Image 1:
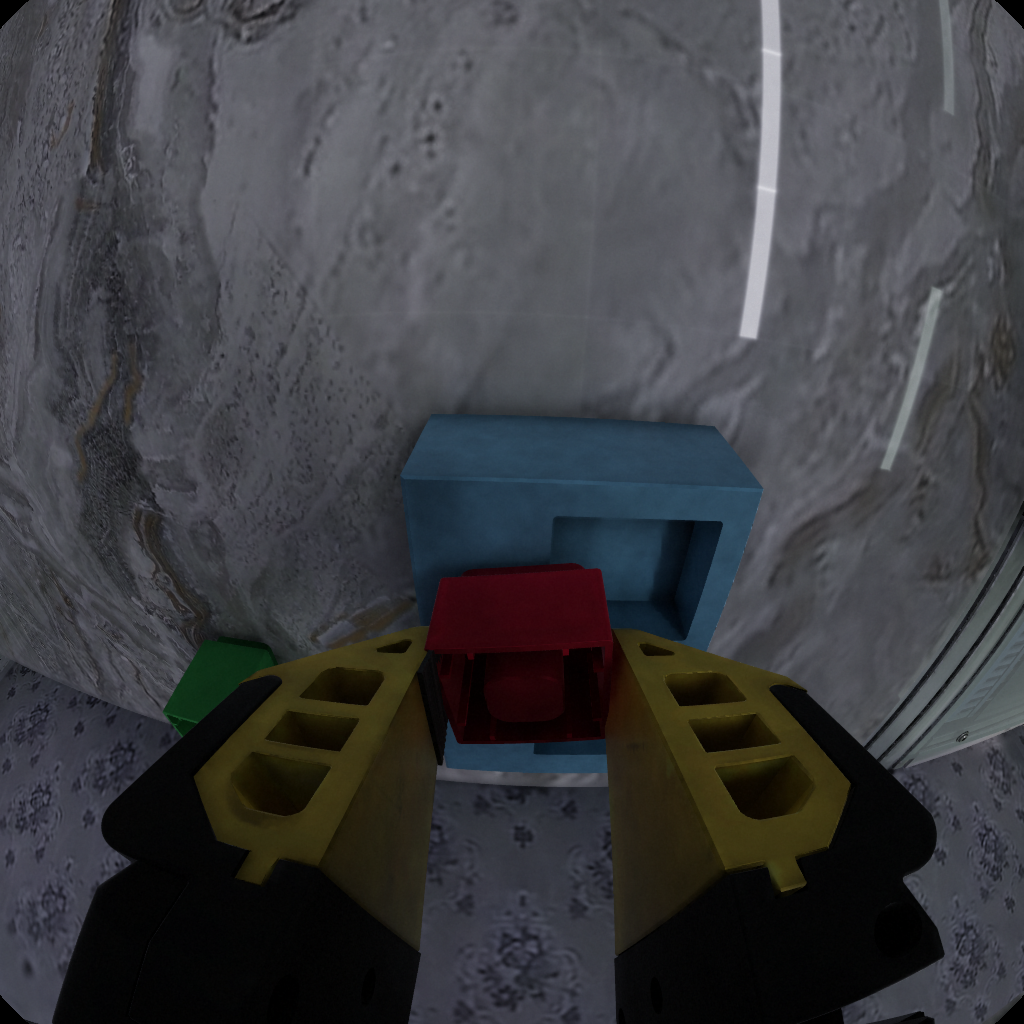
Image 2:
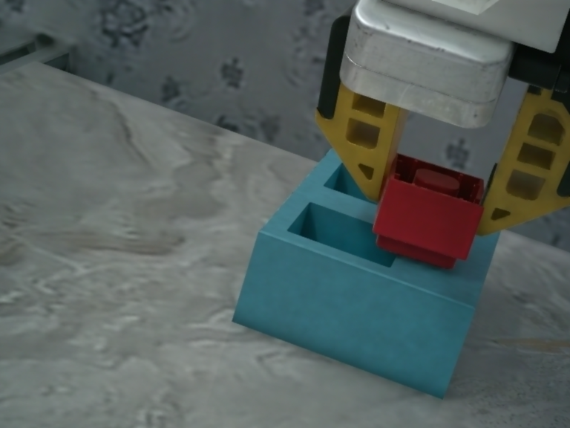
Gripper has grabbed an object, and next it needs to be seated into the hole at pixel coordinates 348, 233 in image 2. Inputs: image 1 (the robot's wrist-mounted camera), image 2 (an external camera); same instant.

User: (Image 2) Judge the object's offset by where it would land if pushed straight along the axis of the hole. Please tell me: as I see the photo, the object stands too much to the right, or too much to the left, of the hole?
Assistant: Too much to the right
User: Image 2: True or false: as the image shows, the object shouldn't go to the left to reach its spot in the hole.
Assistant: False
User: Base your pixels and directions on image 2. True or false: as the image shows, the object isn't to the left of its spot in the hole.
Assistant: True
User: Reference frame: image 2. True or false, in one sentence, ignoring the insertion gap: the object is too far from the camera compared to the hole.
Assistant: True, it is too far from the camera.
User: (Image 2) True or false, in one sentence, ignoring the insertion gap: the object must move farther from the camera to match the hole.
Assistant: False, it must not move farther from the camera.
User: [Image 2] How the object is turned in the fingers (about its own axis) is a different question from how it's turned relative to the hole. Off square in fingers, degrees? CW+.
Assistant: -6°
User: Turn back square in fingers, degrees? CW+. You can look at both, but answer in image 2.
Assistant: +6°
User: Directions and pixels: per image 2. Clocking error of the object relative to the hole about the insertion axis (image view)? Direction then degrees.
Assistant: CCW 7 deg
